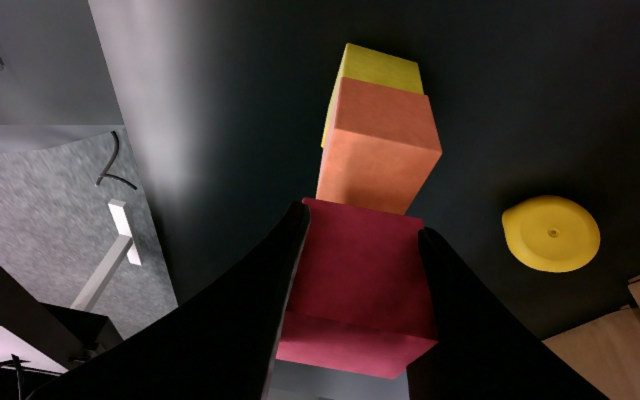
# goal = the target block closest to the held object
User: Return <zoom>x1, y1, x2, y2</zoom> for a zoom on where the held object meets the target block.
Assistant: <zoom>150, 40, 510, 400</zoom>
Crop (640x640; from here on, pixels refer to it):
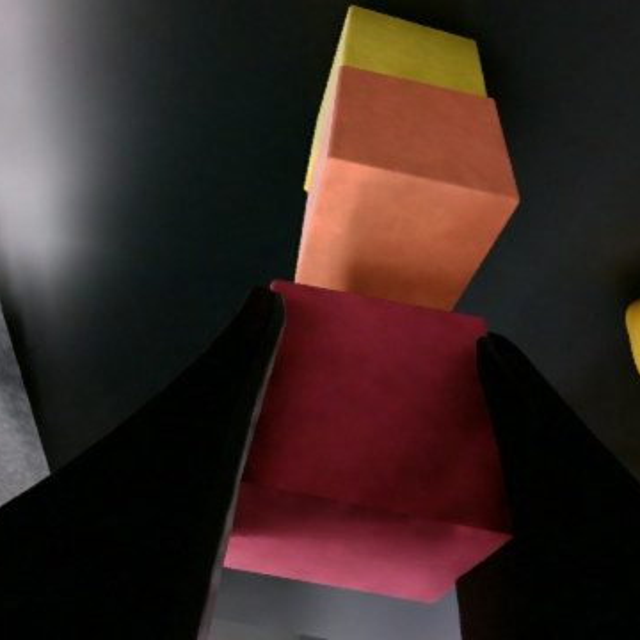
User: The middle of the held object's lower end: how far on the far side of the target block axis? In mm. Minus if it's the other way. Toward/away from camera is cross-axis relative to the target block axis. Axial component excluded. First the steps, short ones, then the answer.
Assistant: Leading end at (359, 357), target block at (394, 250)
Gap along the axis ≈ 18.1 mm
Pushed straight on, it lands at (363, 286)
Its miss has a component of 36.6 px further from the camera
Scale that way ≈ 3.46 px/mm
Offset = 36.6 / 3.46 = 10.6 mm
=> 10.6
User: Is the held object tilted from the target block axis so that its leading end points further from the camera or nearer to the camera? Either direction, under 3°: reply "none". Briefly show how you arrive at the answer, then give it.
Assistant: Leading end at (359, 357)
30 mm back along its center line: (347, 518)
If it were straight, that would be at (350, 520)
The difference has a component of 1.8 px nearer to the camera
At about 2.44 px/mm, that's 1.8 / 2.44 = 0.7 mm
Its tail end leans asin(0.7 / 30) = 1° that way, so its leading end points further from the camera
=> none
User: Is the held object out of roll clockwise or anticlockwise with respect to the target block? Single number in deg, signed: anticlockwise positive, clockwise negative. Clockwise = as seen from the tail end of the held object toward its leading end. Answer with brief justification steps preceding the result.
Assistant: Across its leading end, its midline runs from (264, 339) to (454, 374)
Matched to the target block, that would run from (264, 336) to (452, 377)
So it's rolled about 3° anticlockwise
=> 3
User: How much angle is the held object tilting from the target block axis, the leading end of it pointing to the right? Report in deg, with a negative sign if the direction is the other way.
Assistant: 1
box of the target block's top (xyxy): [291, 155, 524, 322]
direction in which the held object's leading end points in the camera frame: [0.13, -0.71, 0.69]
